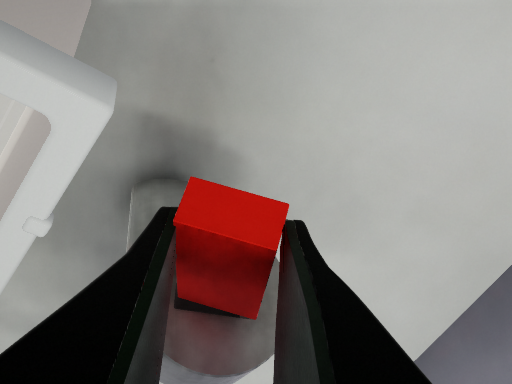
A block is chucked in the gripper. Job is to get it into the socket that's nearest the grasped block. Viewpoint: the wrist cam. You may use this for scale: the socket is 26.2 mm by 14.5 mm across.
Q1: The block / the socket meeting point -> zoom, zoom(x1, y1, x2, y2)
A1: zoom(170, 104, 450, 384)
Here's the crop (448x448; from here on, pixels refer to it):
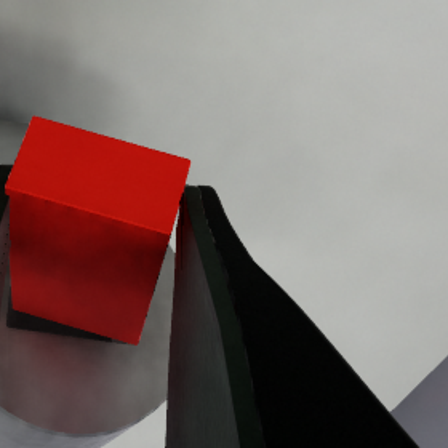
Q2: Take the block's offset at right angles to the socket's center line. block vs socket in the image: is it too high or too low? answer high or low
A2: low
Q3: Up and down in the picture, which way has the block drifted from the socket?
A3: Down
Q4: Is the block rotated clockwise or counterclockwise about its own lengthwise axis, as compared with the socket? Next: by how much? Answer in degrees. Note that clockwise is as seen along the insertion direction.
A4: clockwise, 14 degrees
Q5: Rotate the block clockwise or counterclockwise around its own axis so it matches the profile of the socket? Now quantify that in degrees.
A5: counterclockwise, 14 degrees
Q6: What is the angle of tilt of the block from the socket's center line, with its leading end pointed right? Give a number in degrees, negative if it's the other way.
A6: 15
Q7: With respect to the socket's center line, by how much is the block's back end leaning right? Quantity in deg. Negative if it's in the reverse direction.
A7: -15
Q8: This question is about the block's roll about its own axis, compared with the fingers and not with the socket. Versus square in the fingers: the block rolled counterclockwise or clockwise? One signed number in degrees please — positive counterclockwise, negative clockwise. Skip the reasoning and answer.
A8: -12
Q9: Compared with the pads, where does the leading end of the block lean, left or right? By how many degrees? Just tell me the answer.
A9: right, 1 degree
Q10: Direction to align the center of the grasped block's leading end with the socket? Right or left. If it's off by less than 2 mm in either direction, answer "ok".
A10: ok
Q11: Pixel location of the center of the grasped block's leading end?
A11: (84,296)
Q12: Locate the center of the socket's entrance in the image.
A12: (74,301)
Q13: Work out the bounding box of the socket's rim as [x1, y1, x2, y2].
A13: [5, 256, 138, 346]
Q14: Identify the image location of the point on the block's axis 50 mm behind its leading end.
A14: (99,174)
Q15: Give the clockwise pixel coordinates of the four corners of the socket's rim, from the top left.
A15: (12,256), (138,277), (136,346), (5,327)
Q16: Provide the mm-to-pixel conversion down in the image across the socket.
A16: 4.8
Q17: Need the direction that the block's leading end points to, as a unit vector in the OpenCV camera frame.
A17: [-0.09, 0.50, 0.86]
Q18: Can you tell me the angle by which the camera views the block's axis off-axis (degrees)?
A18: 21 degrees
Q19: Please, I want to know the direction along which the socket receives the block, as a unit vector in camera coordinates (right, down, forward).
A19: [-0.35, 0.48, 0.80]
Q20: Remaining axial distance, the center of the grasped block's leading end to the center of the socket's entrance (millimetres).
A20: 4.5 mm
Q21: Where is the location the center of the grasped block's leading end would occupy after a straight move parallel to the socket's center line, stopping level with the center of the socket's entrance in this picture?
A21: (77,304)
